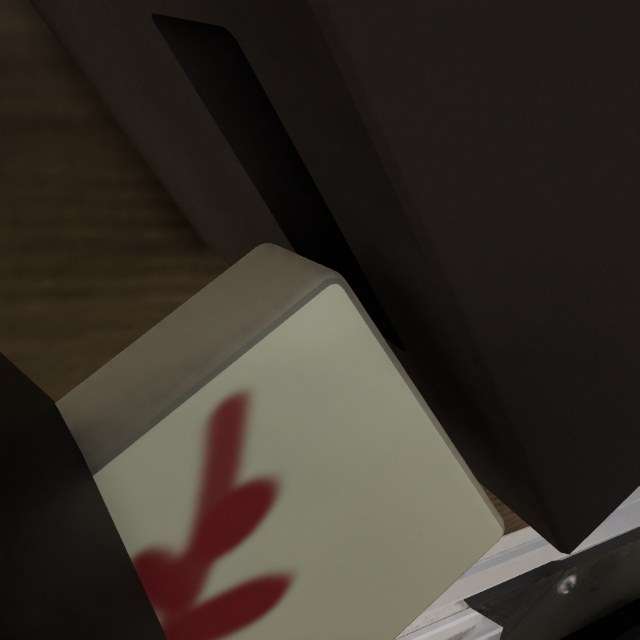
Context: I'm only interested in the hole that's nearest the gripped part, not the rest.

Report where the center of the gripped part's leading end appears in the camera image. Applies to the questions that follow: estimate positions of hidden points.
(393, 377)
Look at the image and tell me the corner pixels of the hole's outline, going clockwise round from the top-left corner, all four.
(147, 12), (230, 27), (409, 355), (317, 287)
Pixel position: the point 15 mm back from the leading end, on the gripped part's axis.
(262, 497)
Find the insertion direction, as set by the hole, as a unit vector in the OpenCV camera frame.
[0.76, -0.63, 0.16]
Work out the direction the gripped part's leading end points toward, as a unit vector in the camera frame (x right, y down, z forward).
[0.74, -0.65, 0.15]
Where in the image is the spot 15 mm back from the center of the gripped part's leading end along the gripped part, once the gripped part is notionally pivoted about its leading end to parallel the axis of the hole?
(259, 494)
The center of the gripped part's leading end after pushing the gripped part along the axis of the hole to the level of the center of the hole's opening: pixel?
(418, 356)
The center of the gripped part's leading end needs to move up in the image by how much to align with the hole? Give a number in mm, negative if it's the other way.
18
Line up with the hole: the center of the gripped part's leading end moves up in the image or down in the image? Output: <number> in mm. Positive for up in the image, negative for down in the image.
18
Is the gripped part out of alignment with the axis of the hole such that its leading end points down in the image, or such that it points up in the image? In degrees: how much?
1 degree up
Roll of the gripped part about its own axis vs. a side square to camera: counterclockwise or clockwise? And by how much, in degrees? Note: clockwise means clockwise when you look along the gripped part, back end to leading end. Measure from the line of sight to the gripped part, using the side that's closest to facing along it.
34 degrees clockwise
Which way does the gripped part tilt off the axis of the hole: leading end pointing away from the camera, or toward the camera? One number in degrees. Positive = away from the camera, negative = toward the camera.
-1
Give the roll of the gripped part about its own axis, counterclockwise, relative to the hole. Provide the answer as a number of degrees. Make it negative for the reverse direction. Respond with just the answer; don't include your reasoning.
13
